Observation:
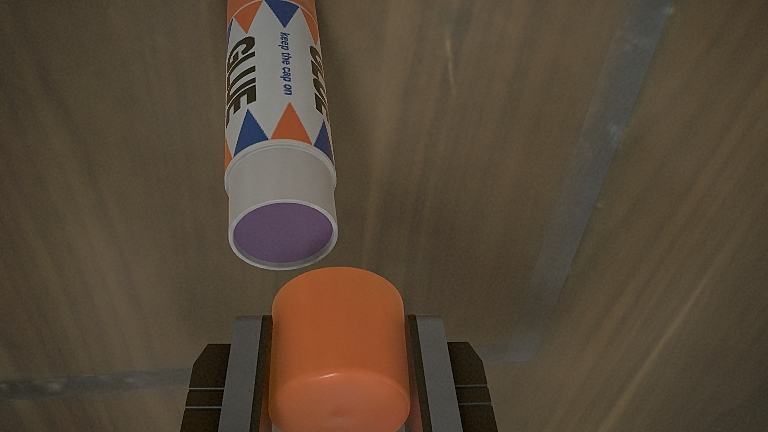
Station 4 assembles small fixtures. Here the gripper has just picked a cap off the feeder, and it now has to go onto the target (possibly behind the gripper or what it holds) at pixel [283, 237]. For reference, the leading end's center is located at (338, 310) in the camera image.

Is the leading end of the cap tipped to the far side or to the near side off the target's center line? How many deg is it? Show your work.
If it were straight, the cap would be seen about 55° from end-on
It's seen about 51° from end-on
Its rear end leans 55 - 51 = 4° to the near side, so its leading end points to the far side
So: Far side, 4°

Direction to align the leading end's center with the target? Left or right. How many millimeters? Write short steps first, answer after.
Leading end at (338, 310), target at (283, 237)
Gap along the axis ≈ 23.0 mm
Pushed straight on, it lands at (329, 227)
Its miss has a component of 45.8 px right
Scale that way ≈ 4.41 px/mm
Offset = 45.8 / 4.41 = 10.4 mm
So: Left, 10.4 mm

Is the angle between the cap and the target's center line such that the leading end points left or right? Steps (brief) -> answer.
Leading end at (338, 310)
20 mm back along its center line: (339, 393)
If it were straight, that would be at (347, 397)
The difference has a component of 7.5 px left
At about 5.29 px/mm, that's 7.5 / 5.29 = 1.4 mm
Its rear end leans asin(1.4 / 20) = 4° that way, so its leading end points right
So: Right

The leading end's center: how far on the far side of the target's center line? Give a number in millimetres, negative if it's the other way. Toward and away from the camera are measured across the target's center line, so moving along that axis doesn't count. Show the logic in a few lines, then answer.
Leading end at (338, 310), target at (283, 237)
Gap along the axis ≈ 23.0 mm
Pushed straight on, it lands at (329, 227)
Its miss has a component of 6.2 px to the near side
Scale that way ≈ 2.86 px/mm
Offset = 6.2 / 2.86 = 2.2 mm
So: -2.2

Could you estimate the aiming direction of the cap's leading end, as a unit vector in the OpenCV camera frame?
[-0.06, -0.69, 0.72]

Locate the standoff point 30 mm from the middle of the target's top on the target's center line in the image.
(290, 349)

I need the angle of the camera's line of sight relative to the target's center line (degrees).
50°

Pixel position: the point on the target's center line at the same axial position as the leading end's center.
(288, 321)

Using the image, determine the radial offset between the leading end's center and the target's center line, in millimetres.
10.6 mm
